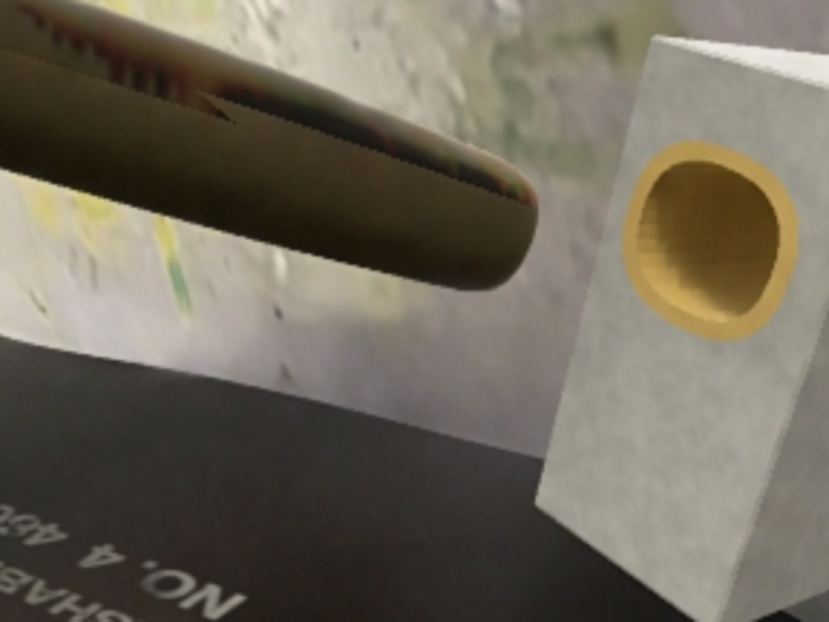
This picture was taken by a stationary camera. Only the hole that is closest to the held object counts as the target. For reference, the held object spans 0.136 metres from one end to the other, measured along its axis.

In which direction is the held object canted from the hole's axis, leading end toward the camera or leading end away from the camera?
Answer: Away
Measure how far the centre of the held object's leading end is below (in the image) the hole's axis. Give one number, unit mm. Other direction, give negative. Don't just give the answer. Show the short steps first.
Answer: Leading end at (498, 229), hole at (704, 240)
Gap along the axis ≈ 26.7 mm
Pushed straight in, it lands at (700, 221)
Its miss has a component of 19.6 px up in the image
Scale that way ≈ 10.4 px/mm
Offset = 19.6 / 10.4 = 1.9 mm
Answer: -1.9
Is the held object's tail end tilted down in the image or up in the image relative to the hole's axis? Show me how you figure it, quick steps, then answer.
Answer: Leading end at (498, 229)
30 mm back along its center line: (182, 128)
If it were straight, that would be at (166, 243)
The difference has a component of 113.7 px up in the image
At about 15.53 px/mm, that's 113.7 / 15.53 = 7.3 mm
Its tail end leans asin(7.3 / 30) = 14° that way, so its leading end points down in the image
Answer: Up
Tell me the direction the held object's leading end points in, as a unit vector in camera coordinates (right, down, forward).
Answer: [0.73, 0.11, 0.68]
